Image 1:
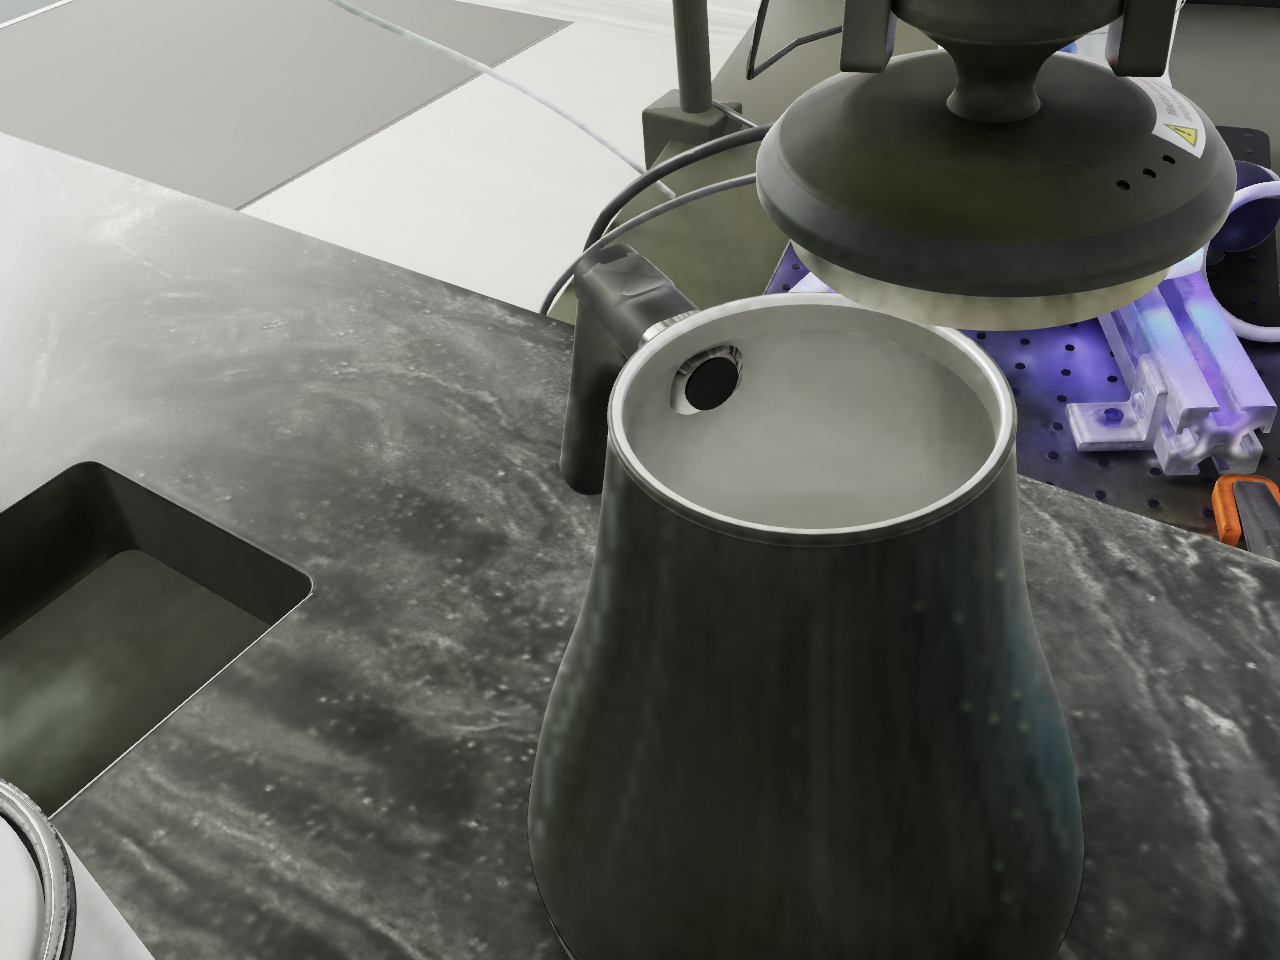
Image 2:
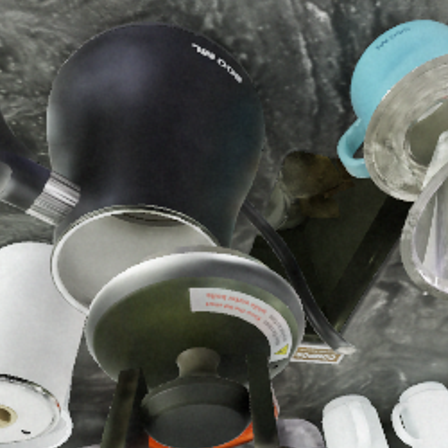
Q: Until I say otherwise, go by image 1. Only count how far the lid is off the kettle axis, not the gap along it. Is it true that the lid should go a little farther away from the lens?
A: No
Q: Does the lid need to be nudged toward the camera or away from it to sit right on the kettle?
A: Toward it
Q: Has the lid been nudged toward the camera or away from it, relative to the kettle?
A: Away from it
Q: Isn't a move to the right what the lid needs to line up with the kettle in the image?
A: No
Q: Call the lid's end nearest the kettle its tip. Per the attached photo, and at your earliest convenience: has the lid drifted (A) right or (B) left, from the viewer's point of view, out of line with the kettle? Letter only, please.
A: A
